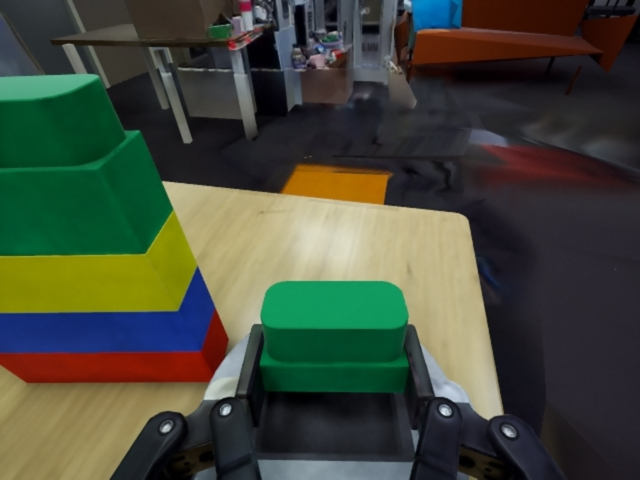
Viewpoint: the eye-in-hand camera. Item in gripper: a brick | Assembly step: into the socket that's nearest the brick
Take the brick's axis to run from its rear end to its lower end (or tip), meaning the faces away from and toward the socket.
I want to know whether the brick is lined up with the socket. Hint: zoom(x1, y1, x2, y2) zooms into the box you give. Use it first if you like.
zoom(200, 240, 440, 480)
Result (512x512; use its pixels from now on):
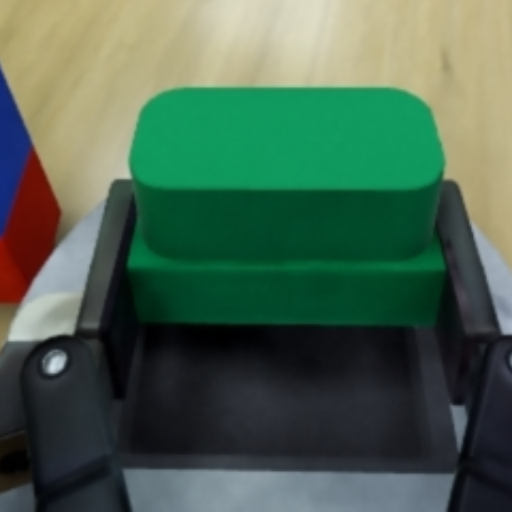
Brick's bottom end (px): (285, 259)
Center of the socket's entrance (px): (273, 366)
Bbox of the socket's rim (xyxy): [114, 290, 434, 458]
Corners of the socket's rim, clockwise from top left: (139, 290), (409, 292), (434, 458), (114, 453)
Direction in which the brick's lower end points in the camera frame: [0.03, 0.84, 0.54]
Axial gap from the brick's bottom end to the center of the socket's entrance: 15.6 mm
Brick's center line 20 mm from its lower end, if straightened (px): (284, 212)
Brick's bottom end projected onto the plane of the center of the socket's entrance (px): (285, 291)
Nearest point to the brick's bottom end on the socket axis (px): (271, 338)

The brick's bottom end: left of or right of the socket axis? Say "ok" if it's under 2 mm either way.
Right

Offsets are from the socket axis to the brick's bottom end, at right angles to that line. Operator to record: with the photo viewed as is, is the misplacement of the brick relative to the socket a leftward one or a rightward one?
Rightward

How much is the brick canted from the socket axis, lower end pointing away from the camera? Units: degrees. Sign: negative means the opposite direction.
-8.6

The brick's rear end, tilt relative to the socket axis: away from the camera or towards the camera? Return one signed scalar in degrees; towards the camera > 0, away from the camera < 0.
-8.6

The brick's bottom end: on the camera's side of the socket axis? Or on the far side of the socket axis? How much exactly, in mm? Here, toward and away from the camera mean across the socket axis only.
17.1 mm to the far side

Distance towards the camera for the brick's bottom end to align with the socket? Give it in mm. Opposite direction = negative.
+17.1

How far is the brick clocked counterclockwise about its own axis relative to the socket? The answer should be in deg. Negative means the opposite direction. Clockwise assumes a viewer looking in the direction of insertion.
-0.1

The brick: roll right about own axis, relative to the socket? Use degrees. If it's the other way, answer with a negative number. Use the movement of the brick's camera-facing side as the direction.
-0.1
